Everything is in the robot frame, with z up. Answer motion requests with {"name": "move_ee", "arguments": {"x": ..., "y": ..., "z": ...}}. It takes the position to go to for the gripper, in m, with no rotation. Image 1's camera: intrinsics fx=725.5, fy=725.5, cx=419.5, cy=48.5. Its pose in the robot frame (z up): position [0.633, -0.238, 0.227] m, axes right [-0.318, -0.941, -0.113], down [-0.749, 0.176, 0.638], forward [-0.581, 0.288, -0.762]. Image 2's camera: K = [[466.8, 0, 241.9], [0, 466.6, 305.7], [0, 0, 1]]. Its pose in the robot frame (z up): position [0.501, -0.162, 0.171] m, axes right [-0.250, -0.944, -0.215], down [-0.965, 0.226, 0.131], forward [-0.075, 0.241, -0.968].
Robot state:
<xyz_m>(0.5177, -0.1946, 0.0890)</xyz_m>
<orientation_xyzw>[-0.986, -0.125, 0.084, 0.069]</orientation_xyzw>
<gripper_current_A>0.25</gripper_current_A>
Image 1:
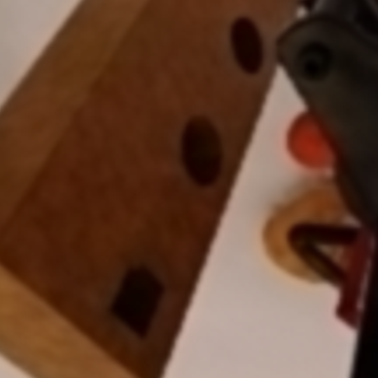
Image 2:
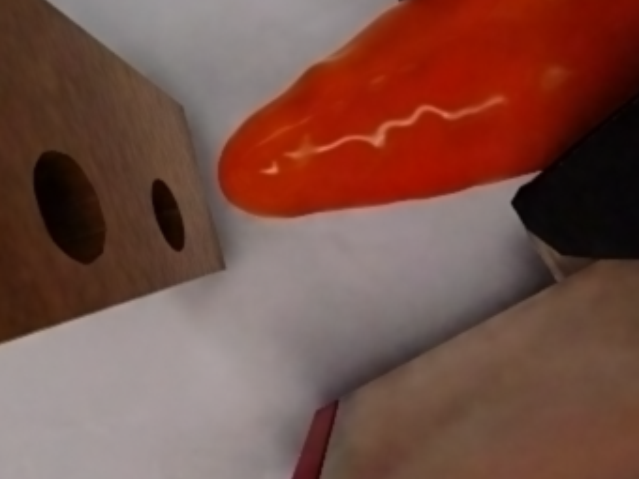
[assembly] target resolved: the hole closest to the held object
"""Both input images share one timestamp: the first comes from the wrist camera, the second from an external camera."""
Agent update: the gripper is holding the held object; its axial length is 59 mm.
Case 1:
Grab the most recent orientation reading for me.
[-0.986, -0.125, 0.084, 0.069]
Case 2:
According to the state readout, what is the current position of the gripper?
(0.5177, -0.1946, 0.0890)
